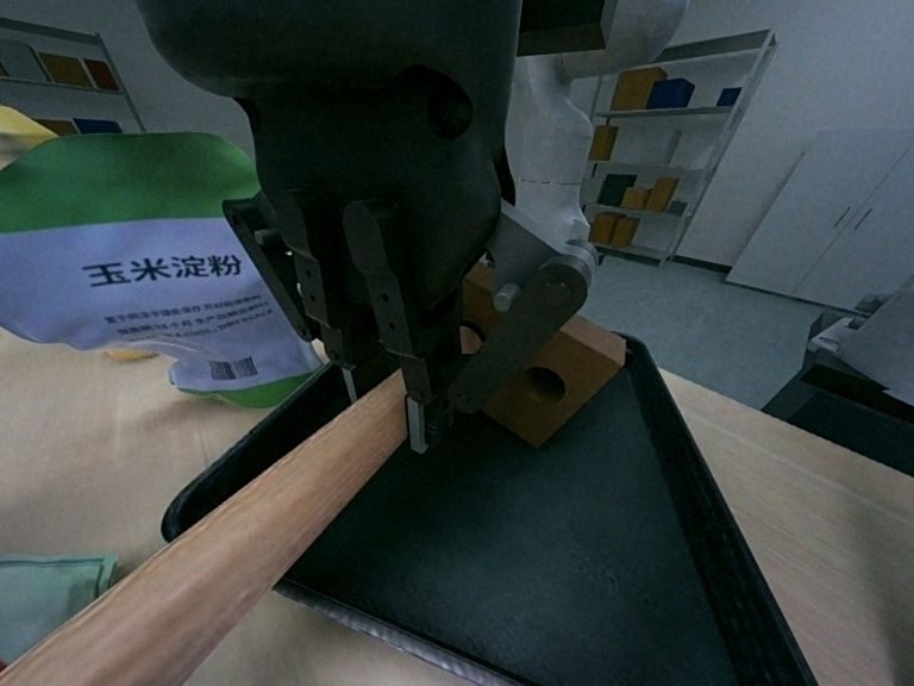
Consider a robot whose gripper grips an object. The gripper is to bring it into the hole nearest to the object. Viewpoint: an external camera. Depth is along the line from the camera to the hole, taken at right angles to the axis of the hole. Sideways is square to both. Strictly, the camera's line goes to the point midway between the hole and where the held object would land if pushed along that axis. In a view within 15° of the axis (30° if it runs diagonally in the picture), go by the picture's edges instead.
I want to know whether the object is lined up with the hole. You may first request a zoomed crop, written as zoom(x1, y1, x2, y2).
zoom(370, 280, 530, 440)
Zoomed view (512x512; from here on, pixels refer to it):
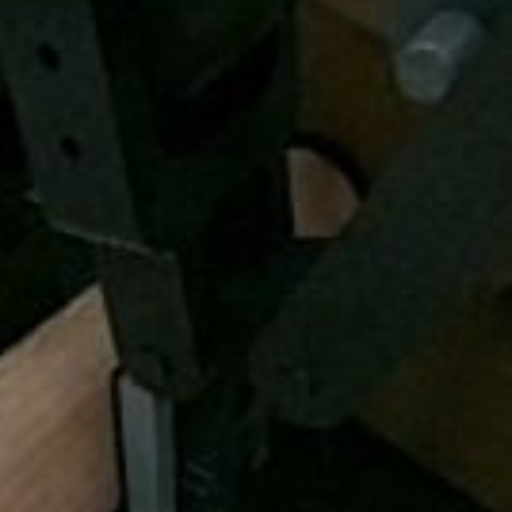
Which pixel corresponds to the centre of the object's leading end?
(304, 204)
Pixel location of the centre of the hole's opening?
(309, 190)
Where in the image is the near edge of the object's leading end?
(341, 167)
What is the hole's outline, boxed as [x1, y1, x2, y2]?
[251, 129, 371, 248]
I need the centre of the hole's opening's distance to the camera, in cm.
19.1 cm
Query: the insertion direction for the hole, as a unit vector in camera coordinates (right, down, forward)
[0.49, -0.48, 0.73]
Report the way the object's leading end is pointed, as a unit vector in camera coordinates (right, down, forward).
[0.47, -0.41, 0.78]
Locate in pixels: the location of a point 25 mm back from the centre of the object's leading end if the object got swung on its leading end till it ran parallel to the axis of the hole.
(246, 264)
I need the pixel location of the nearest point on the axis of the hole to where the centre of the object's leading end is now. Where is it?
(306, 193)
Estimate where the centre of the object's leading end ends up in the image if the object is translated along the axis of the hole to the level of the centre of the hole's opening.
(307, 201)
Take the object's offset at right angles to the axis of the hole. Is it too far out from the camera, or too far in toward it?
Too far out from the camera, 3 mm.
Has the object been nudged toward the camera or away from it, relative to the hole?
Away from it
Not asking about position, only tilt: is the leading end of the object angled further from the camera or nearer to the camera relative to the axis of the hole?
further
